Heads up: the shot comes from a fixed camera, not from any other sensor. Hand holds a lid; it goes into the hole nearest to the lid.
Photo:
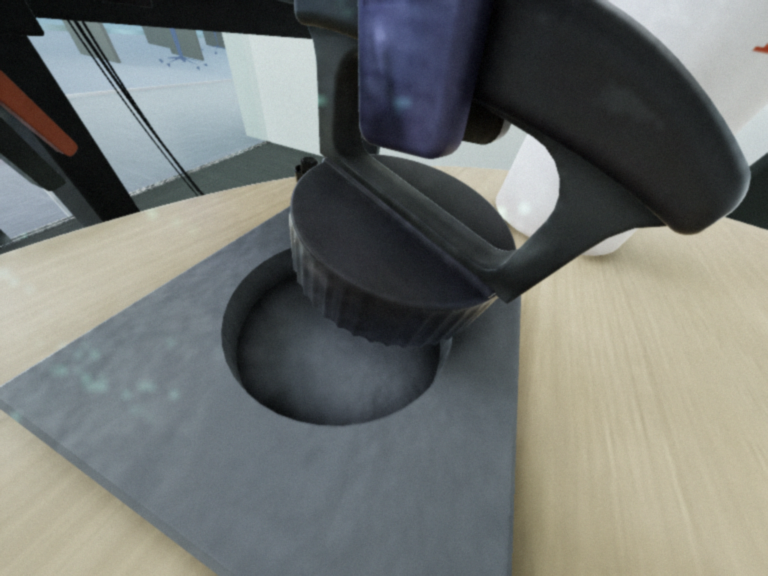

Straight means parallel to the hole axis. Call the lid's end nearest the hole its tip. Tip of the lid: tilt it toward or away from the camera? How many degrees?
Toward, 6°
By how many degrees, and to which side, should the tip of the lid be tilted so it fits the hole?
5° to the right
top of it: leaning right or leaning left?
right
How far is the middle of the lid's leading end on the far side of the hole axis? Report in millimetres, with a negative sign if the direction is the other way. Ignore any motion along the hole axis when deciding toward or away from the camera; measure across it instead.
17.5
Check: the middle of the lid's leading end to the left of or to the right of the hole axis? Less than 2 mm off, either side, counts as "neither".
right
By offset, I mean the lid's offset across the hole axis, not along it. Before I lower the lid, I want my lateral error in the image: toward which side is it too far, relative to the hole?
The right.
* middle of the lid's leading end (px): x=393, y=259
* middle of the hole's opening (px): x=345, y=304
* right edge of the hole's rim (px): x=451, y=317
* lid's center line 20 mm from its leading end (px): x=409, y=213
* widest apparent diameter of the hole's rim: 231 px
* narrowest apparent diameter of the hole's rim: 185 px
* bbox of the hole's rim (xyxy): [221, 239, 451, 424]
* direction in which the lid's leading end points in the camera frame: [-0.21, 0.59, 0.78]
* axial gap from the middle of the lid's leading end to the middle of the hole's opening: 7.7 mm
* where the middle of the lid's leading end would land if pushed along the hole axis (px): x=389, y=274
